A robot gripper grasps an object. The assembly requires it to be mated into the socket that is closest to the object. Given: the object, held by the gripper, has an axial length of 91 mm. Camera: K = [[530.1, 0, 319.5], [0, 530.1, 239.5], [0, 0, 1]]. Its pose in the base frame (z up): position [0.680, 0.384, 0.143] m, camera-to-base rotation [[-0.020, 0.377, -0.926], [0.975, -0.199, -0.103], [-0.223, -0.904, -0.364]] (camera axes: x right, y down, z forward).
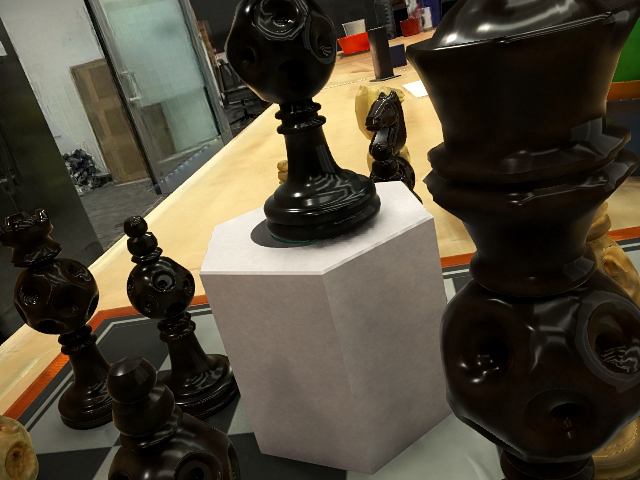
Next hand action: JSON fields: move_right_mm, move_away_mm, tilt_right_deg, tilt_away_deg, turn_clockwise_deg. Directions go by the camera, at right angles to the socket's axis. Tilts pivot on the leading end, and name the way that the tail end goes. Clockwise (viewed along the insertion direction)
{"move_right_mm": -3.8, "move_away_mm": 5.7, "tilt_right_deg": 0, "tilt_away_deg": 0, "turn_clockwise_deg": 0}
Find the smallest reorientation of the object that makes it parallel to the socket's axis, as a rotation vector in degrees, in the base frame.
[0, 0, 0]
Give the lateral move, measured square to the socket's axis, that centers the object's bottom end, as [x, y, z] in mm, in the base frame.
[-5.2, -4.4, 0.0]
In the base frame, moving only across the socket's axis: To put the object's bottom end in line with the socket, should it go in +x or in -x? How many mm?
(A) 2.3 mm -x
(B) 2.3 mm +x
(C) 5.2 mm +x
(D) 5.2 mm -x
D
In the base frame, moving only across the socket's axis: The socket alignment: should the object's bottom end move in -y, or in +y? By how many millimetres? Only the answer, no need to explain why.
4.4 mm -y
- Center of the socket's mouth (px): (311, 221)
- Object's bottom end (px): (324, 219)
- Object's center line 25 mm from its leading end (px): (302, 129)
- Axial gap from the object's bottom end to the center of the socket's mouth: 1.5 mm
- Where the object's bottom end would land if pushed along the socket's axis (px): (326, 224)
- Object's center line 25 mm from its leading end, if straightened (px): (303, 129)
